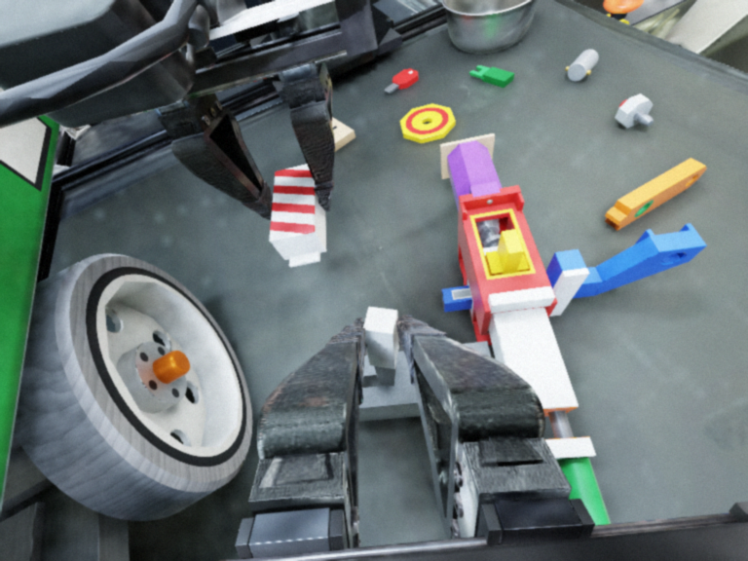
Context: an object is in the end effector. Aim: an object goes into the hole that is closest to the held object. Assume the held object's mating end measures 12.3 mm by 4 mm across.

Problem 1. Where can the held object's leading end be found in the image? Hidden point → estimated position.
[387, 381]
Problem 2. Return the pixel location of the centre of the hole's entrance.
[374, 380]
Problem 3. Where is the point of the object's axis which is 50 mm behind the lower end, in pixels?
[382, 338]
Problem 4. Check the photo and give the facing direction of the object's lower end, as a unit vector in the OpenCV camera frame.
[0.08, 0.64, 0.77]
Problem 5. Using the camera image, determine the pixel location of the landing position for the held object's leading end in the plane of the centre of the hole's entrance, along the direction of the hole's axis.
[388, 382]
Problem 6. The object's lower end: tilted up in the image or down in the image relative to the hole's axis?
Down
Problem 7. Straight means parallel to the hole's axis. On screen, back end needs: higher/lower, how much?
Lower, 8°
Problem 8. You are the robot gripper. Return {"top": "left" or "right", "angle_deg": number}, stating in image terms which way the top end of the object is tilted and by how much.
{"top": "right", "angle_deg": 7}
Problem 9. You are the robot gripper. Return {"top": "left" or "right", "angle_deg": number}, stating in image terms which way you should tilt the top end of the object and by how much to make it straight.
{"top": "left", "angle_deg": 7}
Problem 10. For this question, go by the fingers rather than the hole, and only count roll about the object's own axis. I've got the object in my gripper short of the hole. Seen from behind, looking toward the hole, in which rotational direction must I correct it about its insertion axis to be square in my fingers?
Counter-clockwise
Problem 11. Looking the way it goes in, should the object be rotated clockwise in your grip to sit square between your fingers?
No
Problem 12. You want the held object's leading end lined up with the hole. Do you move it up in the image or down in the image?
Up
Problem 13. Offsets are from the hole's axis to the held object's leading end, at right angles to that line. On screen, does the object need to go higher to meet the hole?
Yes
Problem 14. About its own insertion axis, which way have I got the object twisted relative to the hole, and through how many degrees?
Clockwise, through 13 degrees.
